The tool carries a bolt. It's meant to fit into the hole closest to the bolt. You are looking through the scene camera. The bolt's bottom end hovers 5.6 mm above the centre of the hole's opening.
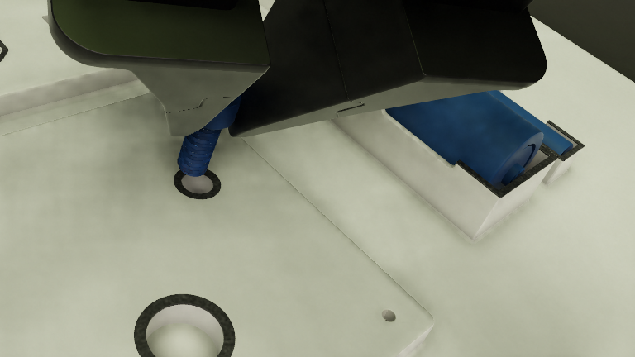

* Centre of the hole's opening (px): [197, 182]
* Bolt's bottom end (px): [192, 165]
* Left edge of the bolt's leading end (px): [176, 161]
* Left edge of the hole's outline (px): [181, 178]
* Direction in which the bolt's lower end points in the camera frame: [-0.33, 0.63, 0.70]
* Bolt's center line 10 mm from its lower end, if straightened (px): [198, 137]
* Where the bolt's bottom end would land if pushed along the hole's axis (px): [188, 180]
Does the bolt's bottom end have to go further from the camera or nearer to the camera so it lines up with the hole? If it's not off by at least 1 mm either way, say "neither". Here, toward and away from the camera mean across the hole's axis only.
neither
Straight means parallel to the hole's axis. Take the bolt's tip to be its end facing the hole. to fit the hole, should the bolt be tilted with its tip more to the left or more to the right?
right
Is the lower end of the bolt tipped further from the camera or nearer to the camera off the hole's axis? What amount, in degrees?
6 degrees further
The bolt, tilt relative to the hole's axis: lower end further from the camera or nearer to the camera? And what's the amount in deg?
6 degrees further
